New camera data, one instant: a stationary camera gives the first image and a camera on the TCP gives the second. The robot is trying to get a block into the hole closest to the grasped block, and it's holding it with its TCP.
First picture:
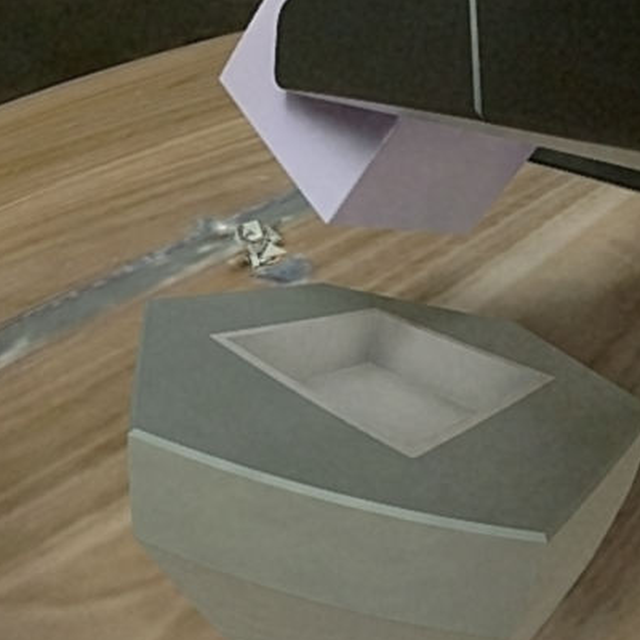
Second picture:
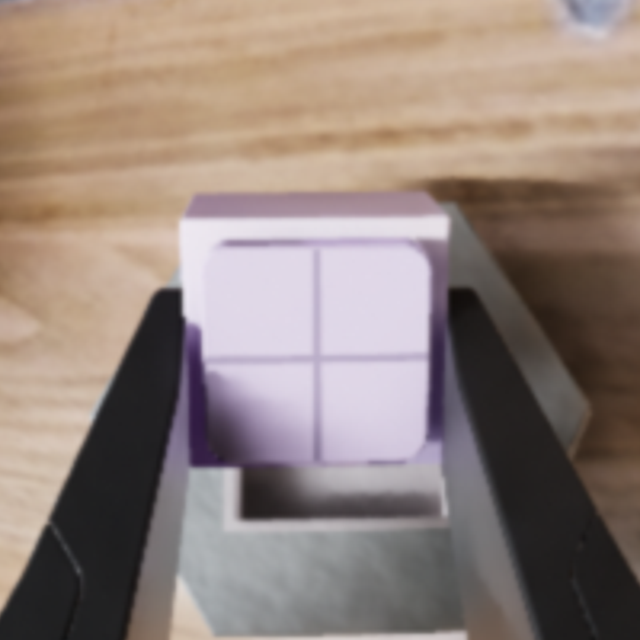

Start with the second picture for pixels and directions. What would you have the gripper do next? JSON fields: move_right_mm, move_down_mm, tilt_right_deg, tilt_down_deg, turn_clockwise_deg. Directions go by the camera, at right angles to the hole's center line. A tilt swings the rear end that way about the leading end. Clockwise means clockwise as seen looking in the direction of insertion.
{"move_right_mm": 3.7, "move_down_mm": 11.6, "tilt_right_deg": -4, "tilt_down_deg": -29, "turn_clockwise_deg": 0}
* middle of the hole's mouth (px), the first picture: [389, 362]
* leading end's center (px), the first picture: [345, 159]
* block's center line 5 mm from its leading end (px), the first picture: [364, 132]
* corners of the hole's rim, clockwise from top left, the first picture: [225, 338], [377, 311], [540, 376], [409, 446]
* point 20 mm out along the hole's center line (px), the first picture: [412, 230]
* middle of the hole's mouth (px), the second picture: [339, 414]
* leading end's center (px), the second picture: [310, 305]
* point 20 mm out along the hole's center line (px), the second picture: [338, 396]
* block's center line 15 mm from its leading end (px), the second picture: [314, 337]
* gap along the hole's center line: 28.0 mm
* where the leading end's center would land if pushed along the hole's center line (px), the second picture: [316, 344]
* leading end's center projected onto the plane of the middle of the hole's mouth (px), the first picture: [317, 338]
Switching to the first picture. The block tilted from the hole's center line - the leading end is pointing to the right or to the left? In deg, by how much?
24° left
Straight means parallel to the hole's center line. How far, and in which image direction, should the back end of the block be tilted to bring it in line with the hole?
24° to the left
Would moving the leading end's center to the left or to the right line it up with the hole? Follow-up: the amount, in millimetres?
11.2 mm right
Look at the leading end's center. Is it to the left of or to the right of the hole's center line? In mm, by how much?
11.2 mm left
